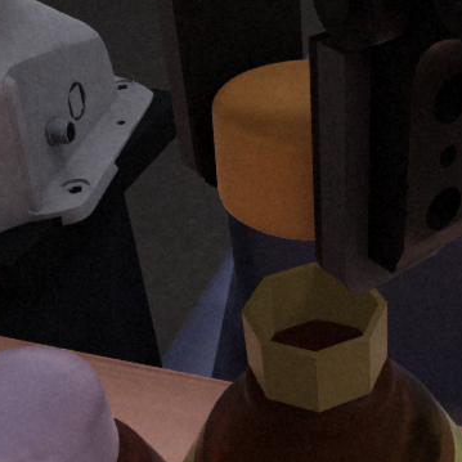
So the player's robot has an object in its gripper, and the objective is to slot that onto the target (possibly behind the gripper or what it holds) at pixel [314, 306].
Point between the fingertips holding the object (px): [309, 173]
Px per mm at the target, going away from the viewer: 3.7
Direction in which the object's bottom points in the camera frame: [-0.01, 0.82, 0.57]
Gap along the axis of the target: 23 mm
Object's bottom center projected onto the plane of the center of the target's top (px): [321, 300]
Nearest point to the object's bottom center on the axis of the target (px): [307, 195]

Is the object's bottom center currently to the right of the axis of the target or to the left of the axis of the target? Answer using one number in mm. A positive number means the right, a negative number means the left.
1

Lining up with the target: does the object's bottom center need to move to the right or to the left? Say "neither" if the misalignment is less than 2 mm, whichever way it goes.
neither

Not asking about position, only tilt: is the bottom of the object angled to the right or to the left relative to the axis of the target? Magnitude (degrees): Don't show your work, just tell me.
2.2 degrees left

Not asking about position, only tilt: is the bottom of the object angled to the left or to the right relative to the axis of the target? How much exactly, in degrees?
2.2 degrees left

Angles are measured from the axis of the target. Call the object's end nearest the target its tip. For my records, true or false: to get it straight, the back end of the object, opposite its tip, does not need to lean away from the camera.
True

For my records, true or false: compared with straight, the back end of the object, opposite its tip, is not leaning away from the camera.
False

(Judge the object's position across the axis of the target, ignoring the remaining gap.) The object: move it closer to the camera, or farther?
Closer
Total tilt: 2.7 degrees
